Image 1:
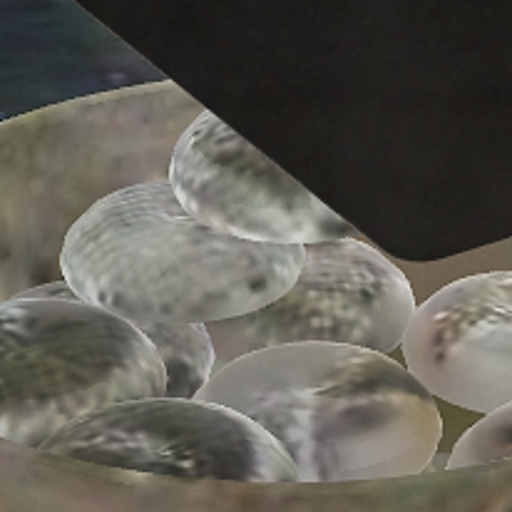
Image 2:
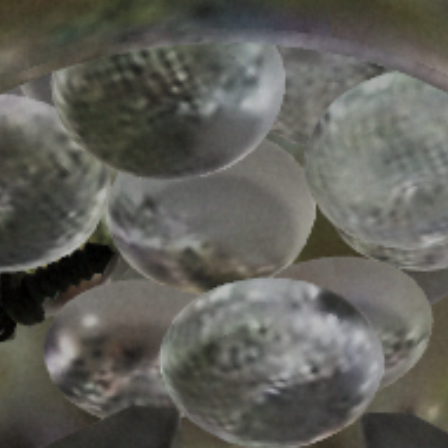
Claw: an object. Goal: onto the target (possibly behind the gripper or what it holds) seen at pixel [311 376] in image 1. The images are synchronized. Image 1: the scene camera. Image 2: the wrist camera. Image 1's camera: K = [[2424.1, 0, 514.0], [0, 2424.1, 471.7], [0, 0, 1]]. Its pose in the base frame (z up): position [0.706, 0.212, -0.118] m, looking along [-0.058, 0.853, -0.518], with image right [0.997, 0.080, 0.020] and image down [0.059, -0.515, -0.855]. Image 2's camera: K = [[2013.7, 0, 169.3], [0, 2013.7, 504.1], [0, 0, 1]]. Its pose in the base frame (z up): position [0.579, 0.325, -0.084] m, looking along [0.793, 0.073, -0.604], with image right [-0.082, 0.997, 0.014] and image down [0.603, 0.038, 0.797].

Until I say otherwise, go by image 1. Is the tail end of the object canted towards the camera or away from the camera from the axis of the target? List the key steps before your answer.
If it were straight, the object would be seen about 66° from end-on
It's seen about 62° from end-on
Its tail end leans 66 - 62 = 4° towards the camera, so its leading end points away from the camera
Final answer: Towards
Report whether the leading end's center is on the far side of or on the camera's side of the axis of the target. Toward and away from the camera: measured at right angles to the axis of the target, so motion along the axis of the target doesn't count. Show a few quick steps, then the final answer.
Image 1: leading end at (304, 179), target at (311, 376)
Image 2: leading end at (271, 354), target at (212, 245)
Let g be the gap along the axis, d the offset away from image 1's camera, and s the offset to the right in image 1
s ≈ -0.1 mm
In image 1 it looks 11.6 mm out along the axis: 0.88 g + 0.48 d = 11.6
In image 2 it looks 3.9 mm across the axis (right is positive): 1.0 d + 0.04 s = 3.9
Solving: g = 11.1 mm, d = 3.9 mm
Final answer: Far side
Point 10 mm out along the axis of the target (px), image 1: (307, 225)
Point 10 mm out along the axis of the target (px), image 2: (216, 347)
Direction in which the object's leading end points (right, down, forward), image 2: [0.06, -0.78, 0.63]
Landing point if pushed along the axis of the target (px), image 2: (265, 241)
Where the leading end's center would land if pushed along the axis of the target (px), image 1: (309, 345)
